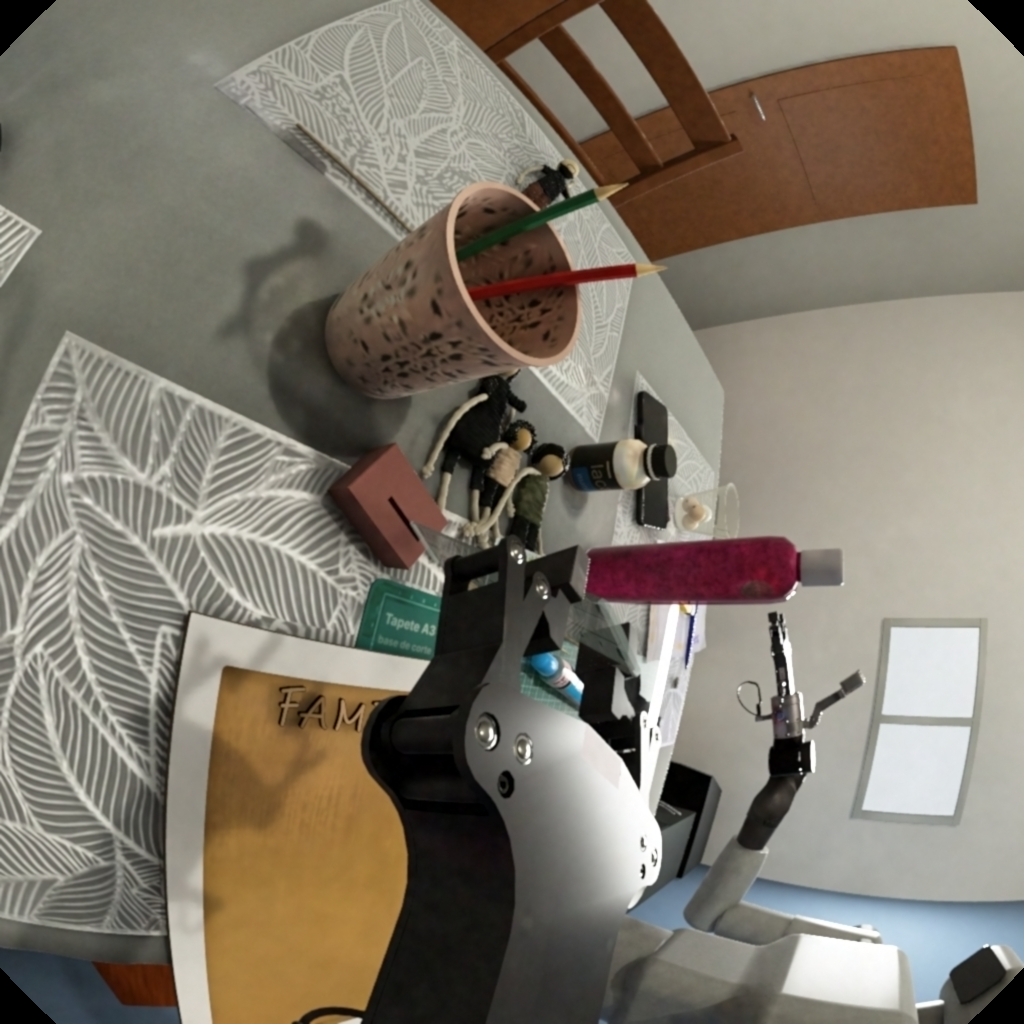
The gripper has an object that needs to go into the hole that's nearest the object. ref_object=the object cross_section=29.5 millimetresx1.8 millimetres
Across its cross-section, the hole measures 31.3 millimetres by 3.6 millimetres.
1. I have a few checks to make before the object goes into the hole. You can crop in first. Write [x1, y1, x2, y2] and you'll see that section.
[380, 400, 640, 660]
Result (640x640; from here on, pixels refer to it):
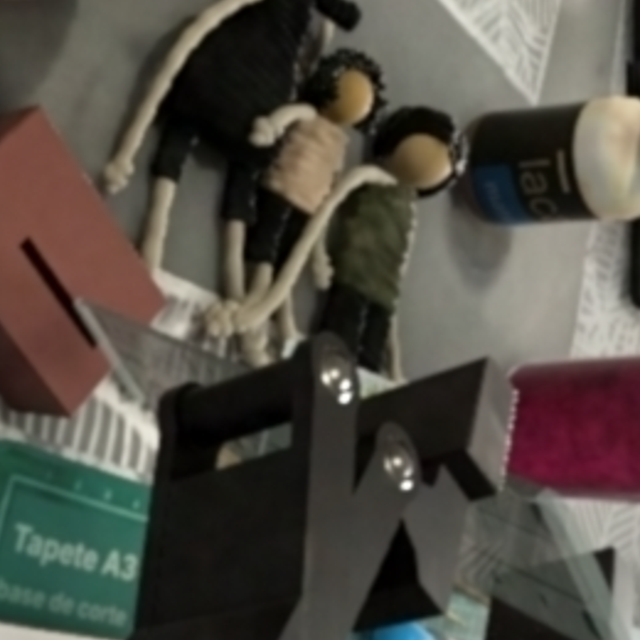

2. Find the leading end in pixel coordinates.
(106, 350)

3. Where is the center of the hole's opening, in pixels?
(61, 294)

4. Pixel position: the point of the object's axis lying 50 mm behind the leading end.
(188, 393)

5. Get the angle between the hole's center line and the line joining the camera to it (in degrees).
35 deg

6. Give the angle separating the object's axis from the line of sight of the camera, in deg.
21 deg

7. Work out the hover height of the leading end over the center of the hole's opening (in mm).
2.7 mm

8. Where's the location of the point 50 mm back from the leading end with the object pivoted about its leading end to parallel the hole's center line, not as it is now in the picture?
(260, 356)

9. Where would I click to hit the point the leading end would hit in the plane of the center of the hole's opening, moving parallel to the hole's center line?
(99, 350)

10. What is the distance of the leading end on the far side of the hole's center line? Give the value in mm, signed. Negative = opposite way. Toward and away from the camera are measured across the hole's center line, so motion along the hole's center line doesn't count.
11.2

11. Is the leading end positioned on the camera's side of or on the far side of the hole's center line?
Far side

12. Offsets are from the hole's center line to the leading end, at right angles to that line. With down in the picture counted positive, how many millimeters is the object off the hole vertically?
12.8 mm

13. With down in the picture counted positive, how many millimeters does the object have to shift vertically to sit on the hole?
-12.8 mm

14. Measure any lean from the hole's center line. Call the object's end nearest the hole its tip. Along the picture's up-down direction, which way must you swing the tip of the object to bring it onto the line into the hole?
Downward

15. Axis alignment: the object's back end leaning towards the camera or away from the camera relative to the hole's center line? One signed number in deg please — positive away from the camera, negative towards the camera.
-19

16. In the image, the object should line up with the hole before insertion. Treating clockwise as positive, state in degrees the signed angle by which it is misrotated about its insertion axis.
+6°

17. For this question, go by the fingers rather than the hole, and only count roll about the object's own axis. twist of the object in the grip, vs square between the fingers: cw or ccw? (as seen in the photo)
cw
